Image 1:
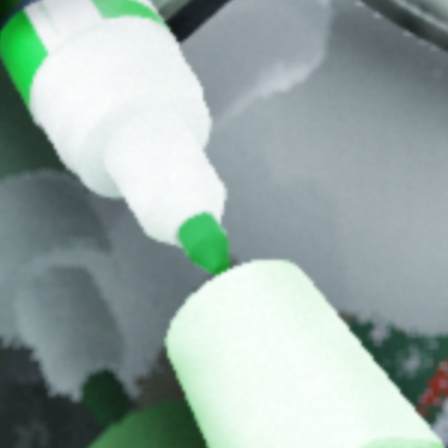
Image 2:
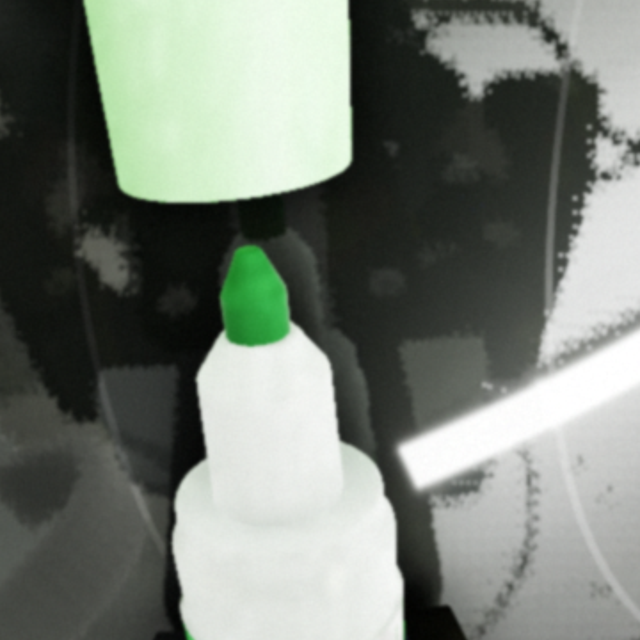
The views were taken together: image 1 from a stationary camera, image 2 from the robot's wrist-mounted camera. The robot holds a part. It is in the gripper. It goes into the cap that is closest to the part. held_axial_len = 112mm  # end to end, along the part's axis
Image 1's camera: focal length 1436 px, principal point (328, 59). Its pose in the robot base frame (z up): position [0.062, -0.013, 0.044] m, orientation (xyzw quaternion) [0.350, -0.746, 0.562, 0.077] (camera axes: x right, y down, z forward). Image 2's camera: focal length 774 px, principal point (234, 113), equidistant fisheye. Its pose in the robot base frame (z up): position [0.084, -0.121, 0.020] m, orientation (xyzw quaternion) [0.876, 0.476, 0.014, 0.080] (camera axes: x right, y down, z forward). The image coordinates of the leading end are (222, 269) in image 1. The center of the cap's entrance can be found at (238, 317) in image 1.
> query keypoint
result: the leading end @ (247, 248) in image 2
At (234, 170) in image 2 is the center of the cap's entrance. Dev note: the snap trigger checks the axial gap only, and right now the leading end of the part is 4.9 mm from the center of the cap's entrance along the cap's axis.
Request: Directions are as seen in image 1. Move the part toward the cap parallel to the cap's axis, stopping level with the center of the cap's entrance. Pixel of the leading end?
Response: (243, 305)
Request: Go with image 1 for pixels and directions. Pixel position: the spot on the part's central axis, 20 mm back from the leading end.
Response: (142, 139)
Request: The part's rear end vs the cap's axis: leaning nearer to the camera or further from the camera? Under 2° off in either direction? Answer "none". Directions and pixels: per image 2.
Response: none
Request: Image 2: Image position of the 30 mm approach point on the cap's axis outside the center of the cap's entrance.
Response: (277, 534)
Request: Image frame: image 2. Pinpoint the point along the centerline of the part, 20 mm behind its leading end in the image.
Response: (279, 497)
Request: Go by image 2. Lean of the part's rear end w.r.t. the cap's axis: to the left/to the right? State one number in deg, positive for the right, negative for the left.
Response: +0.6
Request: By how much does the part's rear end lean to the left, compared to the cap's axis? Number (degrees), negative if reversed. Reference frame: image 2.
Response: -0.6
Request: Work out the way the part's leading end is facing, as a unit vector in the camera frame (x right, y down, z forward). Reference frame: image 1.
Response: [0.47, 0.60, -0.64]
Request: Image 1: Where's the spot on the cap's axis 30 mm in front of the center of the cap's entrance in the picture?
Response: (122, 122)
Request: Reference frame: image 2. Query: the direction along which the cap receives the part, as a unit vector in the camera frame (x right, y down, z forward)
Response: [-0.11, -0.98, -0.15]
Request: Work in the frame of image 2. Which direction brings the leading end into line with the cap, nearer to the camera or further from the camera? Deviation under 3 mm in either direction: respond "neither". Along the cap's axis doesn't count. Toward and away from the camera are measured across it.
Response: neither
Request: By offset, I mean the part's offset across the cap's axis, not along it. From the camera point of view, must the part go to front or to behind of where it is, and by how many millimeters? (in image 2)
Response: To behind, 1.6 mm
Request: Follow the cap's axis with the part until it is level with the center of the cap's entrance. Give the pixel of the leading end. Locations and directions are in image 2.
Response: (239, 175)
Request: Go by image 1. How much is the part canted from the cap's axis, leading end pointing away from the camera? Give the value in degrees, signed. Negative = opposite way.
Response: +0.7
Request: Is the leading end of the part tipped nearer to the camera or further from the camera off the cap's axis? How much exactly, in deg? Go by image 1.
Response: 0.7° further
